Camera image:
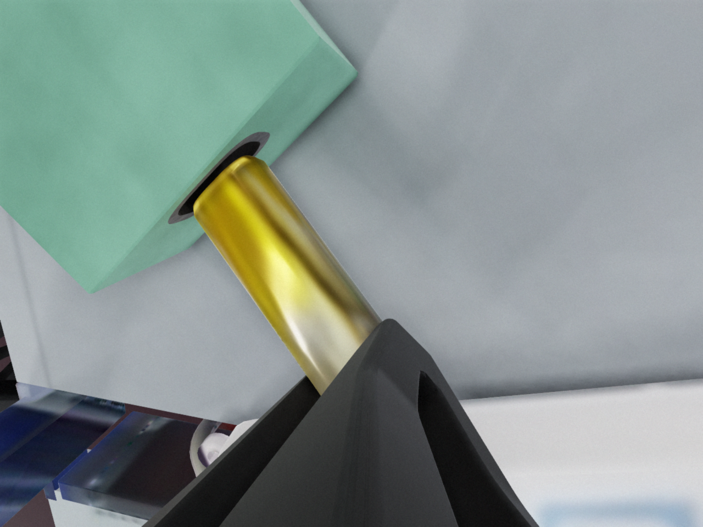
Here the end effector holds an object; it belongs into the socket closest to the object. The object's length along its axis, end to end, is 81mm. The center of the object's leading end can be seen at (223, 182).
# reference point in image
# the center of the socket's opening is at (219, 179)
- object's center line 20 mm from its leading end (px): (273, 250)
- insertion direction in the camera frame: [-0.66, -0.75, -0.12]
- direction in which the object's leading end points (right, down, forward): [-0.59, -0.80, 0.10]
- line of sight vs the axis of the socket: 76°
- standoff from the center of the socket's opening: 1.1 mm
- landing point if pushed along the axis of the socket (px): (220, 178)
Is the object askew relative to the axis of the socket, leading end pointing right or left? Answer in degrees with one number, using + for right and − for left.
+6
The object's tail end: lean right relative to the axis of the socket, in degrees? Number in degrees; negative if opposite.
-6
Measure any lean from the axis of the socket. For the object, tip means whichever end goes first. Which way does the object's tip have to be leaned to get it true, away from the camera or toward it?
Toward
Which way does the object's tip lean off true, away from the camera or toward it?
Away
